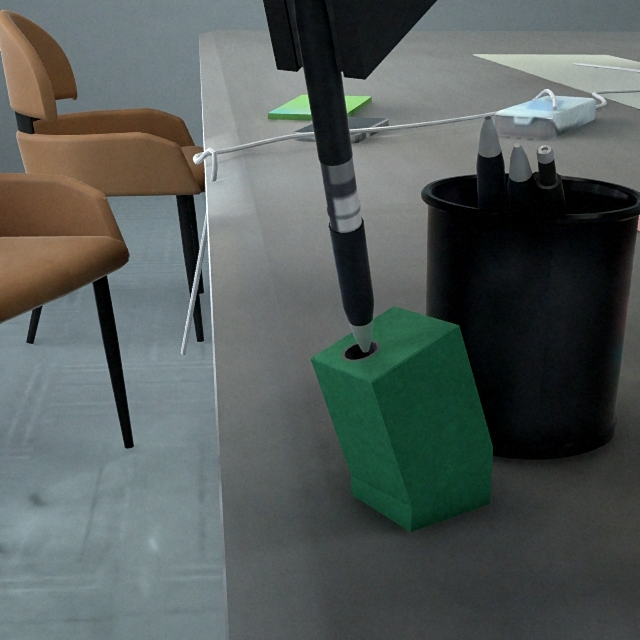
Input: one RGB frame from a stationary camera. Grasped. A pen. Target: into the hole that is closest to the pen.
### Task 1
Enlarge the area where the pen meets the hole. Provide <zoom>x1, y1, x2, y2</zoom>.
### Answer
<zoom>300, 210, 470, 380</zoom>
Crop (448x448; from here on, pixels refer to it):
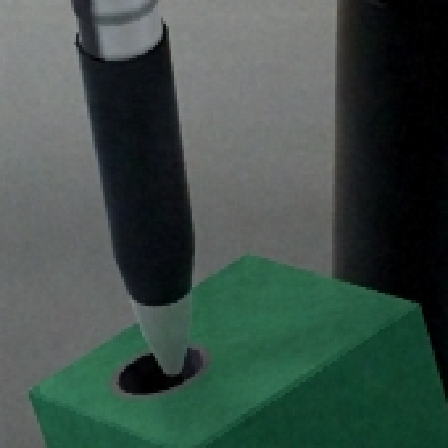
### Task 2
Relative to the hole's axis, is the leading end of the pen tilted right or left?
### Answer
left
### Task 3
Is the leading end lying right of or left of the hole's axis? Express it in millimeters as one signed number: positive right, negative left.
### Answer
1.6
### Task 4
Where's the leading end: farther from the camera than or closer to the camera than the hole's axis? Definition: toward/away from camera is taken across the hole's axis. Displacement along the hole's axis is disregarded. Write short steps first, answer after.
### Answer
Leading end at [172, 369], hole at [160, 370]
Gap along the axis ≈ 2.0 mm
Pushed straight in, it lands at [177, 382]
Its miss has a component of 16.1 px closer to the camera
Scale that way ≈ 3.52 px/mm
Offset = 16.1 / 3.52 = 4.6 mm
Answer: closer
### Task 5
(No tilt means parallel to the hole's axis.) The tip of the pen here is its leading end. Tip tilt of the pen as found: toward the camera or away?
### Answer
As found, the tip is tilted 14° away from the camera.
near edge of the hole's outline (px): [166, 390]
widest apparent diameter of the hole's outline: 91 px
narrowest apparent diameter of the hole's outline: 40 px
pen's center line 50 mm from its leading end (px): [123, 49]
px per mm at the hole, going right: 7.7
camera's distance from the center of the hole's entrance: 38.3 cm
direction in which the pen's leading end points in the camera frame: [0.14, 0.76, 0.63]
